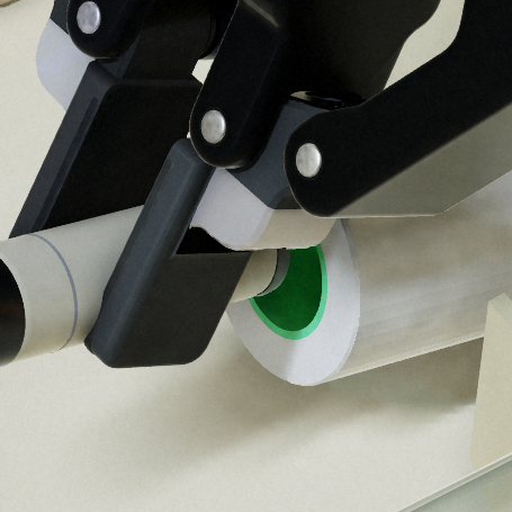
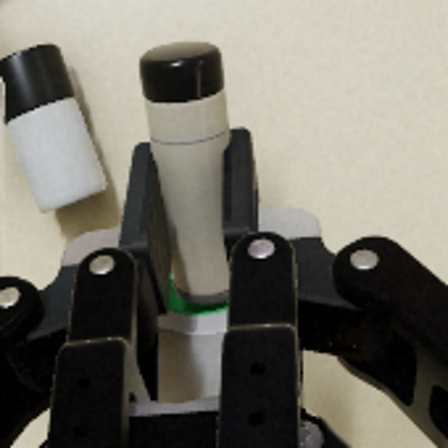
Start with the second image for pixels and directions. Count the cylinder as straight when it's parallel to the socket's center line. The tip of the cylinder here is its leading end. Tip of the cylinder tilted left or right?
Right

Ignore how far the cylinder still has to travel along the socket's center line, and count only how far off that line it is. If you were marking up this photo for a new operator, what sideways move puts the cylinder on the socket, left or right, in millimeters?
Left, 2 mm

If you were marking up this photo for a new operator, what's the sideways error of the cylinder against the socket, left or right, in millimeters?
Right, 2 mm

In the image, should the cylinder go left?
Yes

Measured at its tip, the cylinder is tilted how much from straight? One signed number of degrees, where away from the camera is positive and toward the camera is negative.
+2°

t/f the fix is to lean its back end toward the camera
false

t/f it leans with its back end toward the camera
true

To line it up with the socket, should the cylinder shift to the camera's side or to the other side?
the other side
